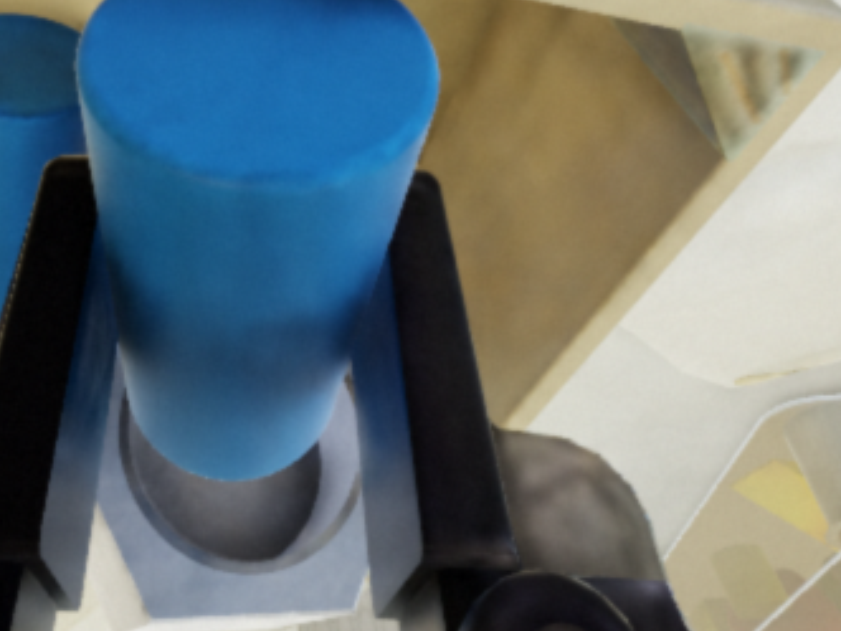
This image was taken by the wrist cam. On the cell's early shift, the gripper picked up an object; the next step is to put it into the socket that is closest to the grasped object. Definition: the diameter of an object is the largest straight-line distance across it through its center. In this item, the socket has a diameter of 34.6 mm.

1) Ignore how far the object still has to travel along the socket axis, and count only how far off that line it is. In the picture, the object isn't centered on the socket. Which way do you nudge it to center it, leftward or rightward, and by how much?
Rightward, 4.1 mm
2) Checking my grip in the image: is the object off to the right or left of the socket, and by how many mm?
Left, 4.1 mm
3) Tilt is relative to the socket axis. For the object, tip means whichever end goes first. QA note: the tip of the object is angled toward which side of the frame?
Right
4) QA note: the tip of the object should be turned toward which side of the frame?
Left
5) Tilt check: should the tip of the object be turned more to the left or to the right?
left
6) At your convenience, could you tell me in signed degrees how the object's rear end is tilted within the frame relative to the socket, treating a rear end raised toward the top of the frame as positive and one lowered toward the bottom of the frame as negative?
+7°
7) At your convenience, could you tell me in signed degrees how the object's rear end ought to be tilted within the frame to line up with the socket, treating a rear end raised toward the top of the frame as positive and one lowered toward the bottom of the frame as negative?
-7°
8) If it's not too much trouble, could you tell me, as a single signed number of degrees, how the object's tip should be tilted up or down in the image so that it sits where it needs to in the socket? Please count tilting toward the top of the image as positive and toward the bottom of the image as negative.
+7°
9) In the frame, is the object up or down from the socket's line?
It's up from the line in the frame.
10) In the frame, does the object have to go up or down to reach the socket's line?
It has to go down in the frame.
